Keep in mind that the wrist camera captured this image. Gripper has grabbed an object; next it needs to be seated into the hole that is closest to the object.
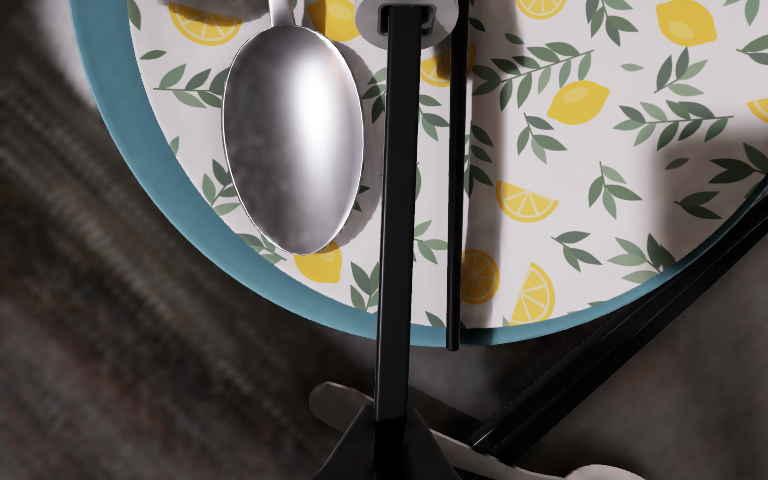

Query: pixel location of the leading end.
(405, 10)
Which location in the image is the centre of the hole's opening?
(406, 20)
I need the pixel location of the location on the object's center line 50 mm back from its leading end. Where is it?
(396, 244)
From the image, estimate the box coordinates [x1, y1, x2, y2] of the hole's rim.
[380, 5, 434, 35]
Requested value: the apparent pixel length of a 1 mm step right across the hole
4.5
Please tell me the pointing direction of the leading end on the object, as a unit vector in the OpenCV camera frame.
[0.04, -1.00, 0.00]
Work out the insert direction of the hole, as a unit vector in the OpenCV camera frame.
[-0.02, -0.98, 0.21]
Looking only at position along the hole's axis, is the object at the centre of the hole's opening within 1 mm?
yes
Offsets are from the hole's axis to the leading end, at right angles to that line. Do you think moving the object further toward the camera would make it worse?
Yes
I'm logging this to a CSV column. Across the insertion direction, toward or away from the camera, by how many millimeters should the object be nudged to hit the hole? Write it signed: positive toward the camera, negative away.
-4.2
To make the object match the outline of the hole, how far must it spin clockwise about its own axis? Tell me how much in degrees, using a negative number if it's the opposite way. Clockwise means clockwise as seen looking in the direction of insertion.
-1
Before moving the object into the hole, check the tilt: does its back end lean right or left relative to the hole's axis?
left
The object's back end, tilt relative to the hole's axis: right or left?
left
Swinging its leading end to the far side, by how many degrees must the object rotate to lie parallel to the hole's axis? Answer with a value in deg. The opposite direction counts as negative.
12
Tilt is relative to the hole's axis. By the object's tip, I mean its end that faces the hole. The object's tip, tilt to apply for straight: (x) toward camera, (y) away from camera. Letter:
y
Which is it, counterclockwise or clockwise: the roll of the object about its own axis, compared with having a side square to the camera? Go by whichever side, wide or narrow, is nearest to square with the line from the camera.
clockwise
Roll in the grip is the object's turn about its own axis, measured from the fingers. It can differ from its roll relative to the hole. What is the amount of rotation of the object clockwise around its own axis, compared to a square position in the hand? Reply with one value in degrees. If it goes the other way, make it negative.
4
